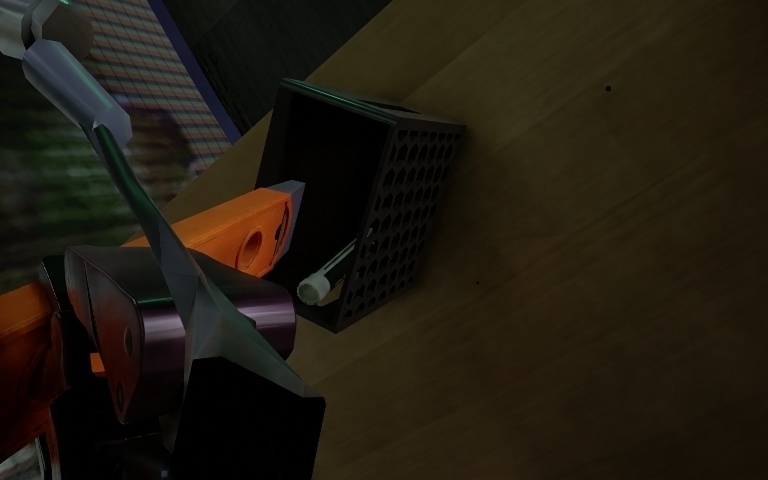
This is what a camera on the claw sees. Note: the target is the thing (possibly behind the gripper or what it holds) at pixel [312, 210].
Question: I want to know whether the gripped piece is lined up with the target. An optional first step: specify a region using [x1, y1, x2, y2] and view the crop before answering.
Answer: [80, 0, 550, 470]
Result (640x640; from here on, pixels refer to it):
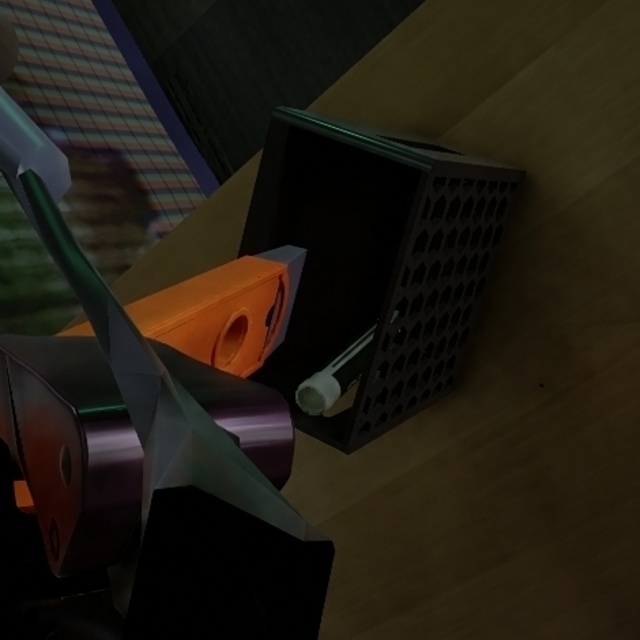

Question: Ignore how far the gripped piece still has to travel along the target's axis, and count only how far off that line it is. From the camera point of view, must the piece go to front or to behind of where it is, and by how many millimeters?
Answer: To front, 2.7 mm

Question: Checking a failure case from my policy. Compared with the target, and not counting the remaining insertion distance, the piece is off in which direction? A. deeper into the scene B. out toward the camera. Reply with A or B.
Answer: A
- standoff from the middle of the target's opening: 20.1 mm
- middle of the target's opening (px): (316, 286)
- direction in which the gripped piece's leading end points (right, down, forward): [0.24, -0.27, 0.93]
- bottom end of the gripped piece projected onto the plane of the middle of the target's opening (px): (311, 288)

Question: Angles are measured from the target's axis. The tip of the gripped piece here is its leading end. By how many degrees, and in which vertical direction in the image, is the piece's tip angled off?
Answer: 9° up

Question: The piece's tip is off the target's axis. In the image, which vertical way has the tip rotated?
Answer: Up
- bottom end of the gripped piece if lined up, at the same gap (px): (291, 291)
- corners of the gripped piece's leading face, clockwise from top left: (288, 242), (307, 249), (283, 342), (265, 335)

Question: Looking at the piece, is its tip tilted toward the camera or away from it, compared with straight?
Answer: away

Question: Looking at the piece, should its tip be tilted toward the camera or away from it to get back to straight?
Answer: toward
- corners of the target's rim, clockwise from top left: (290, 124), (422, 170), (341, 444), (225, 386)
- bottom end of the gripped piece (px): (286, 293)
